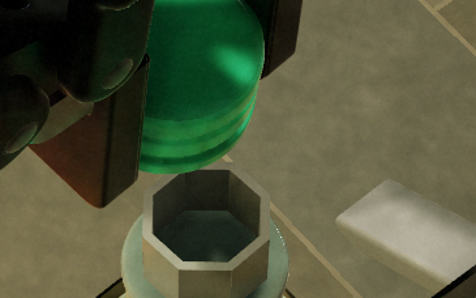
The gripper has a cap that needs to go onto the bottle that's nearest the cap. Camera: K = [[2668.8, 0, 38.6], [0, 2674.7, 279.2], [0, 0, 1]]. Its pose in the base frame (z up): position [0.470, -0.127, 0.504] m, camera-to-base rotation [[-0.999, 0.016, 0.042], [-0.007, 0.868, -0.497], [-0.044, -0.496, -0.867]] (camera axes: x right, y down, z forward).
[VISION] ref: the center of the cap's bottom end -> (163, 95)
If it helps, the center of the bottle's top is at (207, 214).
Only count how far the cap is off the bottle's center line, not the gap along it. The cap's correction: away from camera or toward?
Toward the camera.

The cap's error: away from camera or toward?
Away from the camera.

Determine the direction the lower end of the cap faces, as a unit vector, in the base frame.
[0.09, -0.09, -0.99]

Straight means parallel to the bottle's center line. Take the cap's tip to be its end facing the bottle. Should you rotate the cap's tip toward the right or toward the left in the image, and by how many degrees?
Toward the right, 5.2°

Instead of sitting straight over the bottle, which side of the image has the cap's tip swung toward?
Left

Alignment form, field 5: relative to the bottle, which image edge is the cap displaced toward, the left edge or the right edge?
Left edge

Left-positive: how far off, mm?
6.4 mm

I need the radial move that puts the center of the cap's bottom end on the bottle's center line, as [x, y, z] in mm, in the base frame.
[-6.4, 2.9, 0.0]

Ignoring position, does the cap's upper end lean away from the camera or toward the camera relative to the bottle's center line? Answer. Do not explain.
Toward

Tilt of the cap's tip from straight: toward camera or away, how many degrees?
Away, 4.9°

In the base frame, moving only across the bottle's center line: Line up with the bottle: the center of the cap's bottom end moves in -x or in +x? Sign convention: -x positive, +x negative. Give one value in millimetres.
+6.4

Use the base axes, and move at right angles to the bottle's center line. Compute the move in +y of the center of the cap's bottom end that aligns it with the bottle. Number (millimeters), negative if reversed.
+2.9
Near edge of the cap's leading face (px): (161, 176)
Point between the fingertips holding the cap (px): (141, 81)
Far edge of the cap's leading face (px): (164, 16)
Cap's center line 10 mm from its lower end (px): (169, 60)
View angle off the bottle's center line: 31.2°
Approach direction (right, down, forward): [0.04, 0.50, 0.87]
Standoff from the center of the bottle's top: 27.8 mm
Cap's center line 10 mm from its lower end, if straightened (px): (162, 54)
